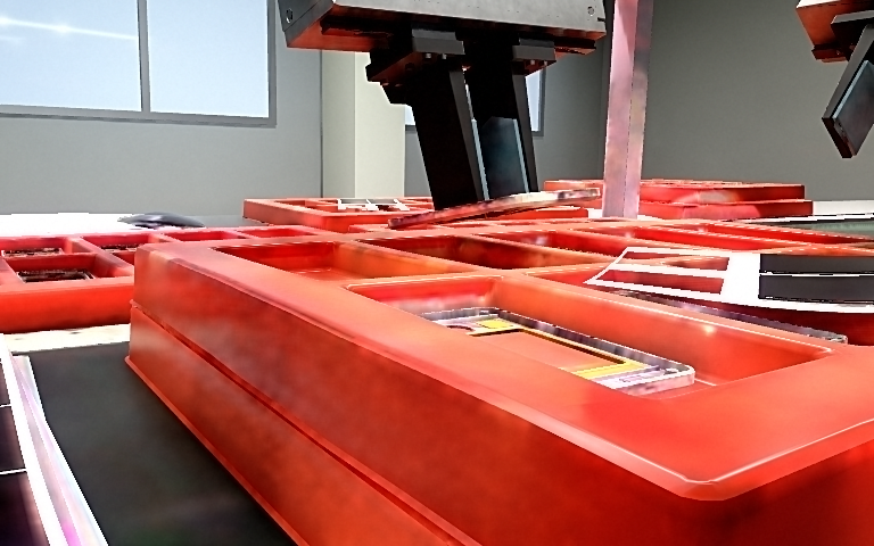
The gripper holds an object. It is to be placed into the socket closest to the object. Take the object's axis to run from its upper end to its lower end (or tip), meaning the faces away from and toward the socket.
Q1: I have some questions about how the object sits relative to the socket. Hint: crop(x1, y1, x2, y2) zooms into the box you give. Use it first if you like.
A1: crop(250, 0, 760, 510)
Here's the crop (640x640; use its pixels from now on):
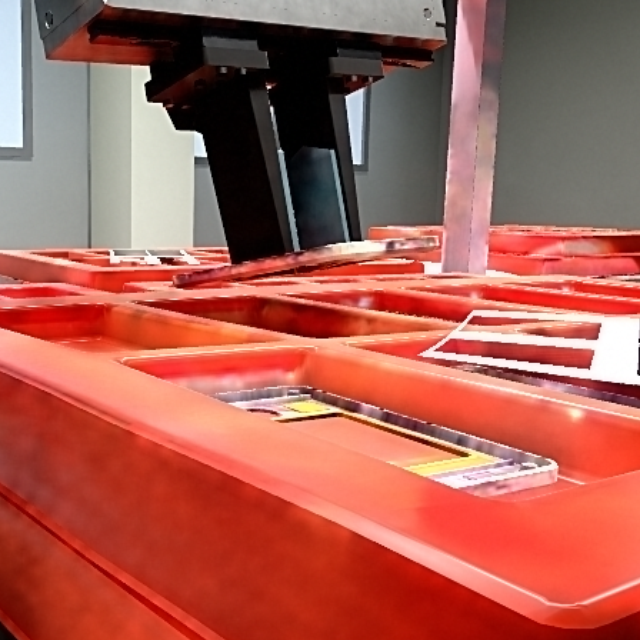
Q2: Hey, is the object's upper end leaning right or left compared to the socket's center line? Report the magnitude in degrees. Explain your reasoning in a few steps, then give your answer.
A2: Lower end at [297, 270]
10 mm back along its center line: [294, 243]
If it were straight, that would be at [298, 242]
The difference has a component of 4.3 px left
At about 2.81 px/mm, that's 4.3 / 2.81 = 1.5 mm
Its upper end leans asin(1.5 / 10) = 9° that way, so its lower end points right
So: left, 9 degrees
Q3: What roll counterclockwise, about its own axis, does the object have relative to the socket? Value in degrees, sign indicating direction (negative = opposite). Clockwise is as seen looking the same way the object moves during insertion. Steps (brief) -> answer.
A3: Across its lower end, its midline runs from [243, 276] to [347, 265]
Matched to the socket, that would run from [241, 276] to [350, 265]
So it's rolled about 3° counterclockwise
So: 3
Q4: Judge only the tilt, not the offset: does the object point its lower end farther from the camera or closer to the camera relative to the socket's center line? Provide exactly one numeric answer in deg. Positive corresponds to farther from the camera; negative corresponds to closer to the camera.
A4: -6
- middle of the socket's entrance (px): [278, 314]
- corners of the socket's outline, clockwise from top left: [127, 301], [252, 295], [461, 329], [316, 342]
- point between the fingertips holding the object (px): [298, 265]
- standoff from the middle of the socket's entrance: 18.5 mm
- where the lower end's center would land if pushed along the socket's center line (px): [296, 322]
